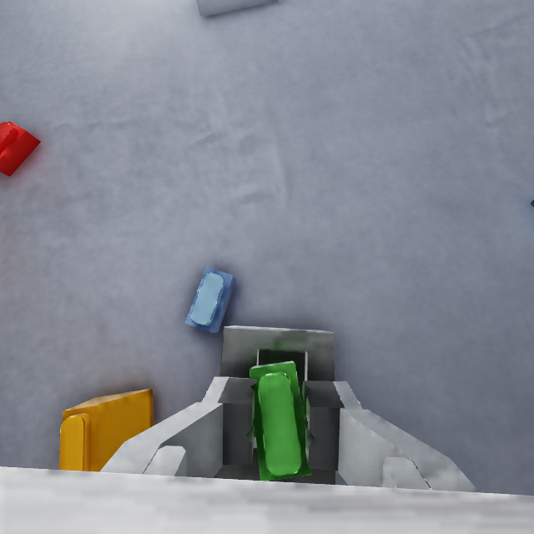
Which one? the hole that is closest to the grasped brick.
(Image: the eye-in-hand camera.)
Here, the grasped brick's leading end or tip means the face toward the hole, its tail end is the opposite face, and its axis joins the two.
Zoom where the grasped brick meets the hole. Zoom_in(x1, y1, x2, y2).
zoom_in(180, 300, 390, 510)
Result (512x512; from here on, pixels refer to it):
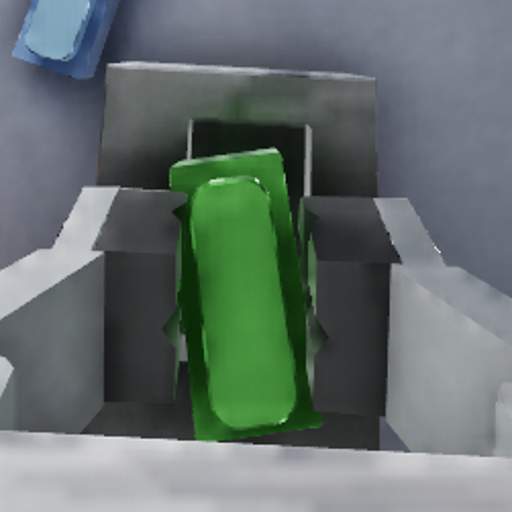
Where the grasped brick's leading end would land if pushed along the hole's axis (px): (240, 250)

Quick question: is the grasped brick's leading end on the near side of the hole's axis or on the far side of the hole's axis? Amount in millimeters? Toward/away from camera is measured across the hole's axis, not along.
Far side, 1.7 mm

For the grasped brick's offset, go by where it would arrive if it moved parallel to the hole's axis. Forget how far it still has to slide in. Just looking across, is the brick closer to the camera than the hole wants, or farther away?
farther away
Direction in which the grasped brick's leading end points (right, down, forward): [0.04, 0.33, 0.94]

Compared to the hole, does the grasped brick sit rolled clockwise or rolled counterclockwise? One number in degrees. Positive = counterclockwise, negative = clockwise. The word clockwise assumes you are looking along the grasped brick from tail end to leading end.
+11

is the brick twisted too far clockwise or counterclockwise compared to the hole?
counterclockwise

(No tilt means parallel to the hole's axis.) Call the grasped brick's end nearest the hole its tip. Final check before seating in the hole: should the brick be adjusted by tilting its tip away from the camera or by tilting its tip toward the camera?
It should be adjusted by tilting its tip 6° toward the camera.

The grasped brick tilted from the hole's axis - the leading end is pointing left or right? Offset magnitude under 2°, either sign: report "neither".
neither
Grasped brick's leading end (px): (240, 269)

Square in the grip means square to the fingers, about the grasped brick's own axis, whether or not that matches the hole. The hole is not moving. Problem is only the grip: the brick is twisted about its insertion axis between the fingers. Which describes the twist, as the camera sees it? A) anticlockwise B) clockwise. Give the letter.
A

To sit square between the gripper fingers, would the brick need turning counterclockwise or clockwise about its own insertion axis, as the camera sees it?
Clockwise

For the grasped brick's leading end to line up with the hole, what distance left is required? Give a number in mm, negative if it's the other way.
-0.9

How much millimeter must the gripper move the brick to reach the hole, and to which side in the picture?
0.9 mm to the right
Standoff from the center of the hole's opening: 8.8 mm
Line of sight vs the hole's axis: 16°
